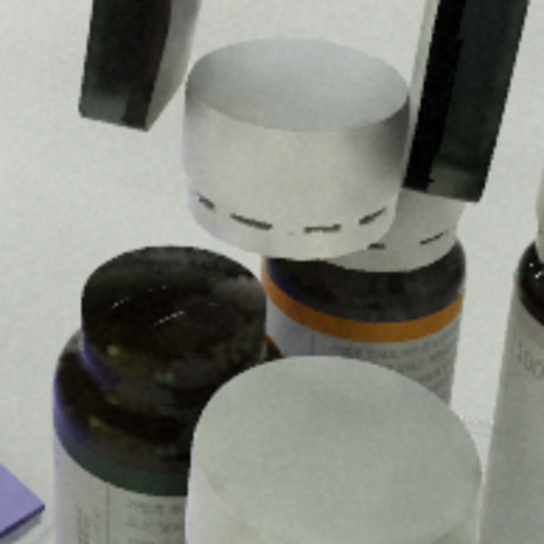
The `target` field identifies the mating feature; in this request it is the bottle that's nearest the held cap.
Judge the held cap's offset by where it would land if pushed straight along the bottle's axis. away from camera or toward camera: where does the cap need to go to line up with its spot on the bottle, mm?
toward camera, 5.8 mm
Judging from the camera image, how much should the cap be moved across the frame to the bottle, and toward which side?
10.9 mm toward the left
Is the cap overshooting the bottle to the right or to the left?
right
